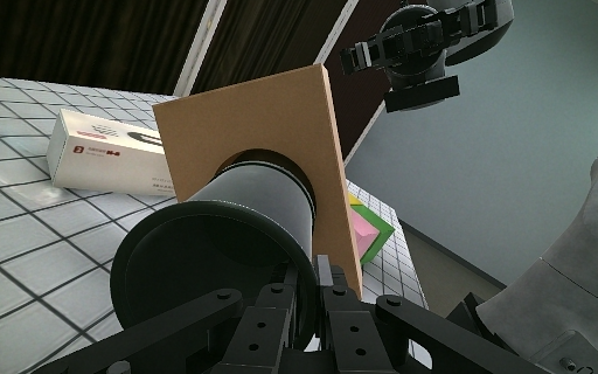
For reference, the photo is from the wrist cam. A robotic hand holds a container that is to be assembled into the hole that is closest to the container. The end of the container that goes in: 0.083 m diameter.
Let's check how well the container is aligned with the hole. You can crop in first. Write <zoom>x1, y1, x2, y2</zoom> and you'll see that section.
<zoom>140, 100, 400, 360</zoom>
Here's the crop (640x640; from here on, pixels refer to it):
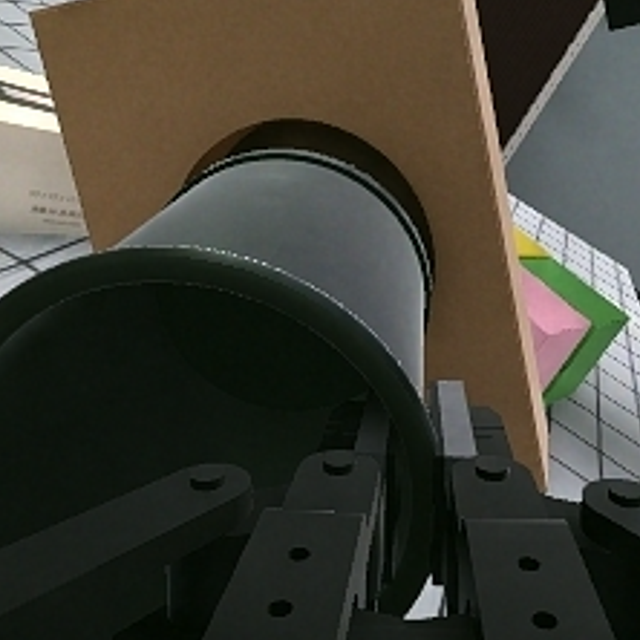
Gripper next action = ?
Tilt the container's back end 9° left and 4° up in the image, pivoting on its leading end. Shift the container 1 mm left and 6 mm up in the image. Then guide it straight in.
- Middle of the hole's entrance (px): [297, 258]
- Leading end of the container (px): [288, 288]
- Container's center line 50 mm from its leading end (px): [248, 371]
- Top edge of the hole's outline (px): [293, 118]
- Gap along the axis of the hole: 12 mm
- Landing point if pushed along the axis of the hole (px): [302, 276]
